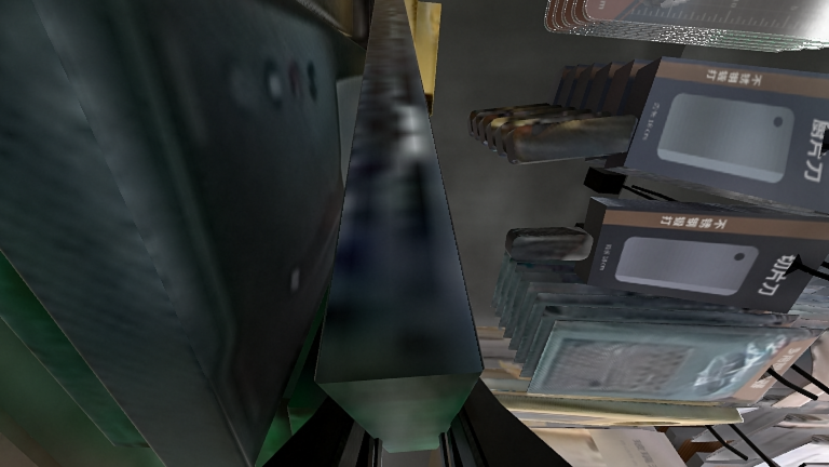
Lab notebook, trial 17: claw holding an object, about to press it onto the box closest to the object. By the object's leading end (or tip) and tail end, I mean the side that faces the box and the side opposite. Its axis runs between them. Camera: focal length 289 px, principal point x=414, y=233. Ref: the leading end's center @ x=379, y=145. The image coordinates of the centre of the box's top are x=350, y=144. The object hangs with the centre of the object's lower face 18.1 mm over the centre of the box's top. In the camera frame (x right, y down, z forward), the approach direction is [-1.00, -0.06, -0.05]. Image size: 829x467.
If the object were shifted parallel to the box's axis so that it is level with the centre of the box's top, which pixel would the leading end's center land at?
x=350, y=143
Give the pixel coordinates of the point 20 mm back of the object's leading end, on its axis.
x=412, y=144
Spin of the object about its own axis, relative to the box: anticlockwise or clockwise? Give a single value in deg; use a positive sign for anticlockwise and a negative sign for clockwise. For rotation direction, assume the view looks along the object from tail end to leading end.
19
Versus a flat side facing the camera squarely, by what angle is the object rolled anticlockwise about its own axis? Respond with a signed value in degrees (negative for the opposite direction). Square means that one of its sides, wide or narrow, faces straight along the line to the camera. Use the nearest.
30
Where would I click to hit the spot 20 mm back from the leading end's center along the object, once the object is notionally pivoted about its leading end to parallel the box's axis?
x=412, y=148
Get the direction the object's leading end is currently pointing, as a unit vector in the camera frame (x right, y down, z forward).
[-1.00, 0.06, -0.03]
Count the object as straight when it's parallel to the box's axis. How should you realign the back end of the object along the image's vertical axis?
Tilt it down
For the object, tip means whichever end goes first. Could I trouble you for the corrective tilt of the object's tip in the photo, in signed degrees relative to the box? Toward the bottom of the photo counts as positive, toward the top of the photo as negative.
-7°
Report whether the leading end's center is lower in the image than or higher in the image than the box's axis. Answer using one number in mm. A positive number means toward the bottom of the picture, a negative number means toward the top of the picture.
-0.8
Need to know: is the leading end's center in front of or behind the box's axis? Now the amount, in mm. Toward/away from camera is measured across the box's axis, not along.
Unclear from this view: probably between 11.0 mm in front and 4.0 mm behind. A closer look or another angle would help.
